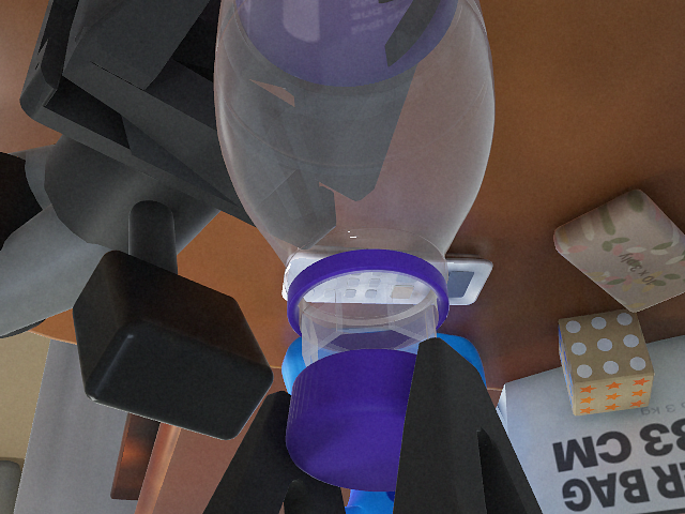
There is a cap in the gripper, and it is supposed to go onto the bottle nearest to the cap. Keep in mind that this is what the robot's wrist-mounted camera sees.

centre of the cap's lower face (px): (376, 396)
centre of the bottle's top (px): (372, 362)
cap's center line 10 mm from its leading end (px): (376, 448)
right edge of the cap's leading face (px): (462, 396)
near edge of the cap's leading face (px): (374, 347)
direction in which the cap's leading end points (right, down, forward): [0.04, -0.75, 0.66]
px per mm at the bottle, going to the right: 5.8
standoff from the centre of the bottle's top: 4.2 mm
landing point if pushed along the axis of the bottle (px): (375, 374)
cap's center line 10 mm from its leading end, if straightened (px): (380, 451)
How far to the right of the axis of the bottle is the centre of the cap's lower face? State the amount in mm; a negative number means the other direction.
0.4
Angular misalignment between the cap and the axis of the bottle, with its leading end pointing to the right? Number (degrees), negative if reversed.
4
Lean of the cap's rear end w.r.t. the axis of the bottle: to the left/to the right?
left
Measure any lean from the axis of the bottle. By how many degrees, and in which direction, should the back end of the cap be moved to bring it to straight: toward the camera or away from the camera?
5°, away from the camera
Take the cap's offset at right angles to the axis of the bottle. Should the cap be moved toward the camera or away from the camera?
toward the camera
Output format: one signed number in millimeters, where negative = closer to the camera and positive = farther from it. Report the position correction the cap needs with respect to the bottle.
-4.5
